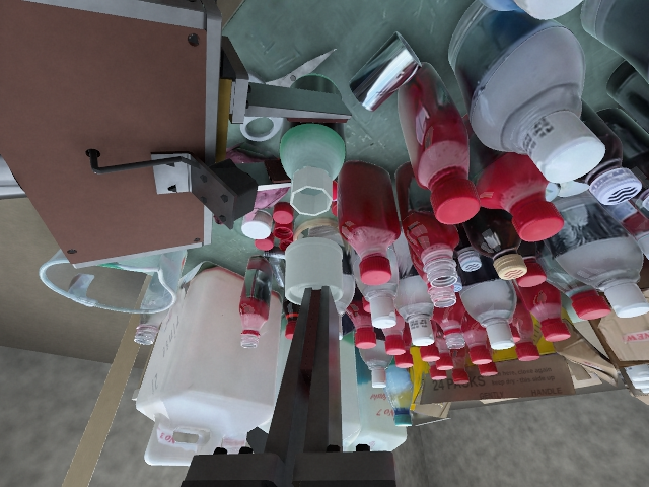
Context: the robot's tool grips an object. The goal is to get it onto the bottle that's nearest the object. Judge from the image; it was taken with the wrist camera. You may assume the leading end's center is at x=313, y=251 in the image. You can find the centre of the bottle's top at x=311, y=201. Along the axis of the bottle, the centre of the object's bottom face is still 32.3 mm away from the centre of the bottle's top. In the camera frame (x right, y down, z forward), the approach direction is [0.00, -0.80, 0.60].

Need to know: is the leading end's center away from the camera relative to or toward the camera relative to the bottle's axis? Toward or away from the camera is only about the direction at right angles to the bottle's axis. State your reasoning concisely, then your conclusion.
Leading end at x=313, y=251, bottle at x=311, y=201
Gap along the axis ≈ 32.3 mm
Pushed straight on, it lands at x=314, y=208
Its miss has a component of 6.7 px away from the camera
Scale that way ≈ 1.16 px/mm
Offset = 6.7 / 1.16 = 5.8 mm
Final answer: away
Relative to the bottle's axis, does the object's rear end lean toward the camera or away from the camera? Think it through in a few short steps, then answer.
Leading end at x=313, y=251
20 mm back along its center line: x=314, y=285
If it were straight, that would be at x=313, y=283
The difference has a component of 1.1 px away from the camera
At about 0.96 px/mm, that's 1.1 / 0.96 = 1.1 mm
Its rear end leans asin(1.1 / 20) = 3° that way, so its leading end points toward the camera
Final answer: away
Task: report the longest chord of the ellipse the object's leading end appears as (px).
57 px
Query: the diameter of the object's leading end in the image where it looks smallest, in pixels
30 px
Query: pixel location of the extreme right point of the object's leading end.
x=342, y=251
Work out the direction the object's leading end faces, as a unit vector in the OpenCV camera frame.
[-0.03, -0.83, 0.55]
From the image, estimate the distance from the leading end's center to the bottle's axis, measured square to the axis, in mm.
6.3 mm
